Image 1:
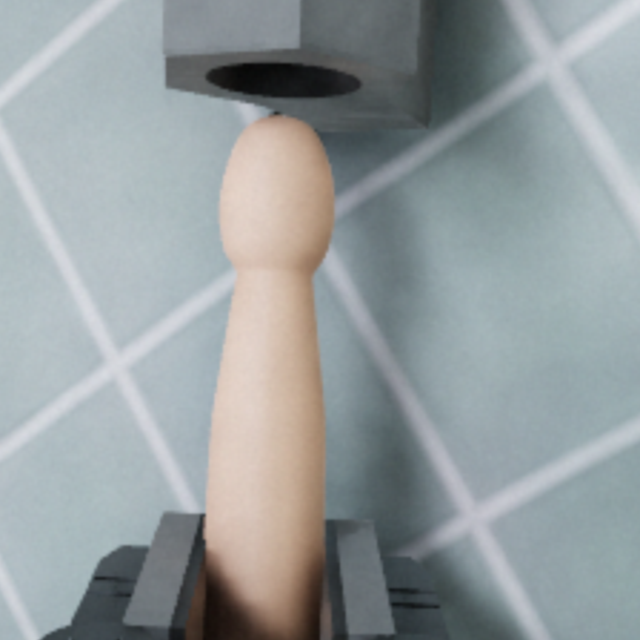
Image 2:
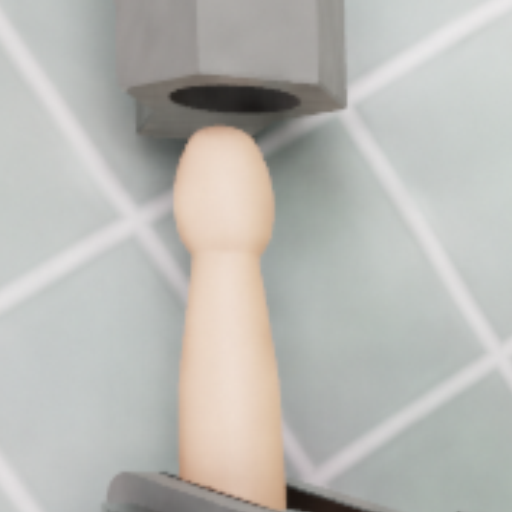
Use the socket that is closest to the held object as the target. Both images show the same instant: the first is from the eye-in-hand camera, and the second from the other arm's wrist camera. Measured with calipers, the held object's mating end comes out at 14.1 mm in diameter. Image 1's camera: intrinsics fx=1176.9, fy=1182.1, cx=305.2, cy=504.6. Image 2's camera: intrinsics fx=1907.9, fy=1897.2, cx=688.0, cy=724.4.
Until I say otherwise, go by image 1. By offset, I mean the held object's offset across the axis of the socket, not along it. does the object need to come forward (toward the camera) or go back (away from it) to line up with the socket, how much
forward, 3.0 mm
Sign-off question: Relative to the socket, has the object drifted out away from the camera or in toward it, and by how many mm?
Out away from the camera, 3.0 mm
